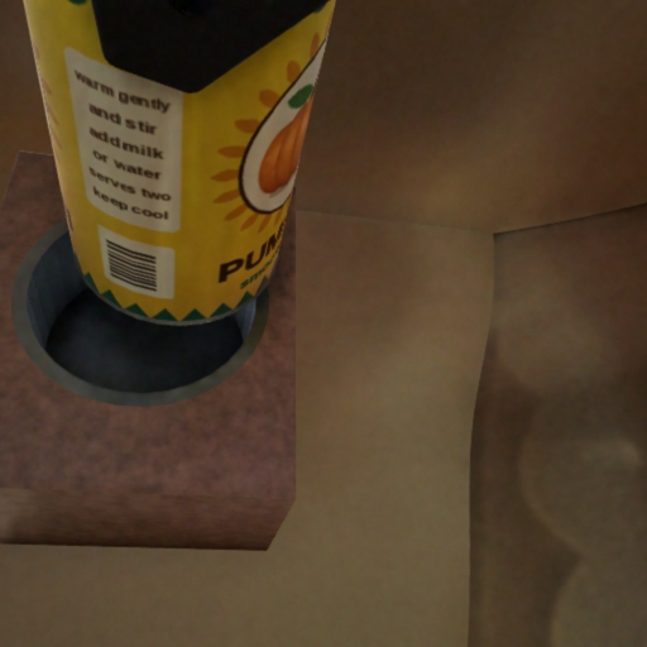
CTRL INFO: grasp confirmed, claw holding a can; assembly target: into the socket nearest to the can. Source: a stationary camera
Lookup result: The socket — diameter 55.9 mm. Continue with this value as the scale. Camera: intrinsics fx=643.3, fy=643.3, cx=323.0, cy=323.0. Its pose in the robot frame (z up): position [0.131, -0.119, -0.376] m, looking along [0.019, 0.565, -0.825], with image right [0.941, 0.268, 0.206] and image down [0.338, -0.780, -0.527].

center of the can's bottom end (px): (178, 240)
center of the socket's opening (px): (146, 293)
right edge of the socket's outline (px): (255, 294)
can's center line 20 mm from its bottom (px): (179, 189)
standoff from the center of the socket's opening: 0.9 mm
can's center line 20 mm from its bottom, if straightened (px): (180, 189)
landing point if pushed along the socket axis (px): (178, 242)
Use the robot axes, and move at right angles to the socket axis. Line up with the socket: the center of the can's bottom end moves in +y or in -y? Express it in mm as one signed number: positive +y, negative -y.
-18.6
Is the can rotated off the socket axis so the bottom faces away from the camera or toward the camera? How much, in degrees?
away, 0.1°
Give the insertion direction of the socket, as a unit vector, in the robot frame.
[0.00, 0.00, -1.00]
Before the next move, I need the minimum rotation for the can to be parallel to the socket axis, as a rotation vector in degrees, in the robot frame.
[0, 0, 0]
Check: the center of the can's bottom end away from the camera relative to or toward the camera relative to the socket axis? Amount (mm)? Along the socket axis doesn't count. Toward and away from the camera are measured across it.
away, 16.7 mm
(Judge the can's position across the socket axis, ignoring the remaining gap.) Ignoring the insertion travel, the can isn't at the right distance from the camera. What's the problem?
It's too far from the camera.
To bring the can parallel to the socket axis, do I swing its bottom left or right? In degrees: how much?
left, 0.4°
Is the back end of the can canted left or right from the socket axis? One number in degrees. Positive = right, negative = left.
-0.4
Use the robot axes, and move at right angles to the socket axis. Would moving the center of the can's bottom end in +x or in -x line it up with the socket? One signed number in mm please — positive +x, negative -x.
-1.0
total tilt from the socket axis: 0.5°
